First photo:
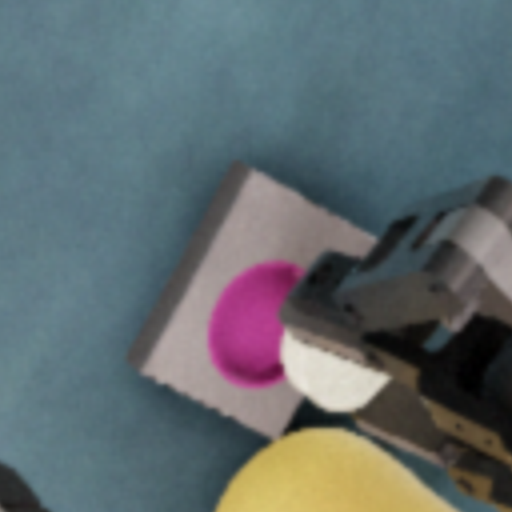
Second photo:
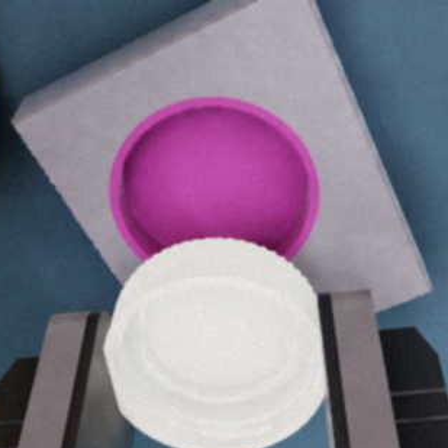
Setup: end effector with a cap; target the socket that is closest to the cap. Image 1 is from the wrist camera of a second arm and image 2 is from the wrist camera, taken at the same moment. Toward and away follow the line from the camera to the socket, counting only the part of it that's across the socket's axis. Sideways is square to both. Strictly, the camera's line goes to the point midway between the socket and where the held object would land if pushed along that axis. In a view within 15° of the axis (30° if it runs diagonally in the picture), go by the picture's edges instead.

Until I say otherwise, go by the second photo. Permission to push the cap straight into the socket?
No. Shift the cap 1.7 mm left and 6.6 mm to the near side. Then push it straight in.
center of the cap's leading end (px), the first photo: [331, 337]
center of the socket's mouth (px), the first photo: [265, 325]
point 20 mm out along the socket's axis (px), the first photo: [302, 351]
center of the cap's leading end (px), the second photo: [219, 324]
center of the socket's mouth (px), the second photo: [214, 199]
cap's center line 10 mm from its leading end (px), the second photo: [216, 369]
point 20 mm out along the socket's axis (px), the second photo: [210, 264]
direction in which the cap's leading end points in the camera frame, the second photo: [0.02, -0.60, 0.80]
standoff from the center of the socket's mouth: 25.3 mm
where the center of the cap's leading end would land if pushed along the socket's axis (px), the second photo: [222, 236]
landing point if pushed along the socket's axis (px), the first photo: [283, 305]
